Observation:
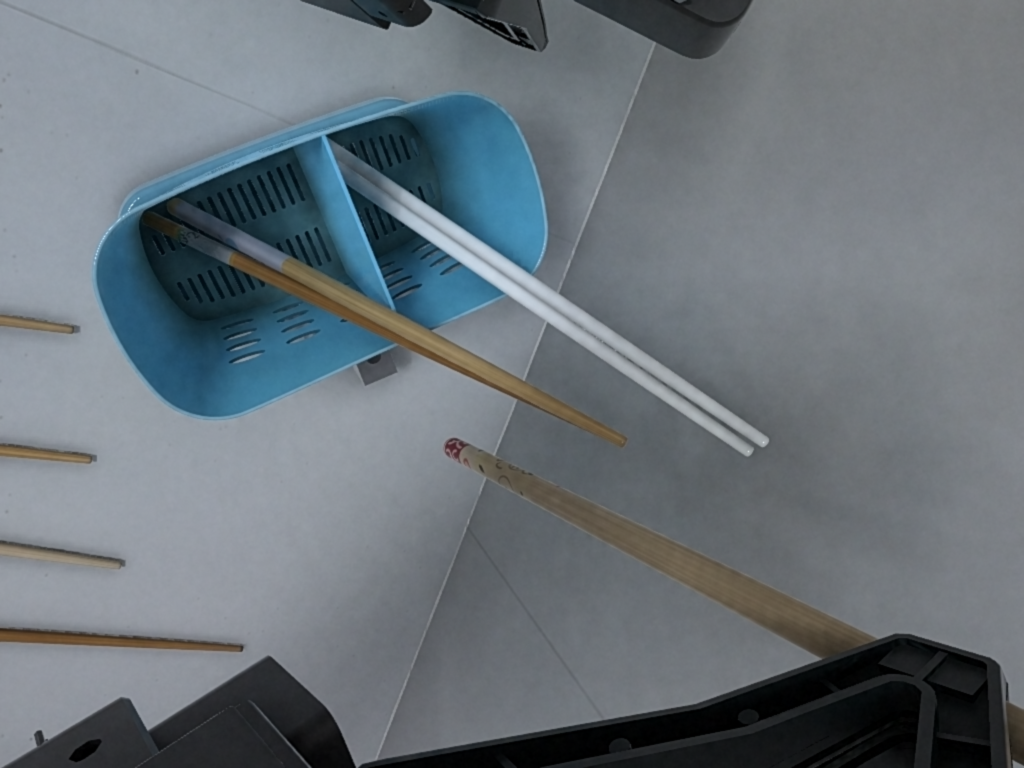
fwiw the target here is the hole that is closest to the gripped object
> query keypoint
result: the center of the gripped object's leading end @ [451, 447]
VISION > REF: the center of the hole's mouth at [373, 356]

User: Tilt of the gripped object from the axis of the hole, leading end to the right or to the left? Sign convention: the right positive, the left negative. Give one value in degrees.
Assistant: -4.4
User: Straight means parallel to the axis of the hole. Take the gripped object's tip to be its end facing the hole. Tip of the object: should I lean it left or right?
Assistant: Right.
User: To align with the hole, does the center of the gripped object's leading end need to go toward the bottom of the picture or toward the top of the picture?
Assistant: down
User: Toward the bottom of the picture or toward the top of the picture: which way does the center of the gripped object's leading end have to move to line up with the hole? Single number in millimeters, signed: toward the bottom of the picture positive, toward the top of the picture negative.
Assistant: 14
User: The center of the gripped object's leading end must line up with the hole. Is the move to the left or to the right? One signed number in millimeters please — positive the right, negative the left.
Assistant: 6
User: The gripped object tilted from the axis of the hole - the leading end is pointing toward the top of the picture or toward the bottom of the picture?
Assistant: down
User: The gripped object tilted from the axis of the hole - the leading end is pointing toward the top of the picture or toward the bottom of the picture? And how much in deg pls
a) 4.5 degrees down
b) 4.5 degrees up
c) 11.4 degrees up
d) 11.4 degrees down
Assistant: d
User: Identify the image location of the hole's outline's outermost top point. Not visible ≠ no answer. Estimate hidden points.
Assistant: [372, 348]
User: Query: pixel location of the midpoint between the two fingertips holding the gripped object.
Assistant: [953, 686]
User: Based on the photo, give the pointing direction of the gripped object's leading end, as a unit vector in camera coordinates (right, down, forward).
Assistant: [-0.45, -0.12, 0.89]
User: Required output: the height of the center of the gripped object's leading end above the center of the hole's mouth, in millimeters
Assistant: 156 mm
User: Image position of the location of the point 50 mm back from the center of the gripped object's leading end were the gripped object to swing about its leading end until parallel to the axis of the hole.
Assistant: [505, 513]
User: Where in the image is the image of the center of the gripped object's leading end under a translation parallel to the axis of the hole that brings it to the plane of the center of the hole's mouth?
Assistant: [360, 332]
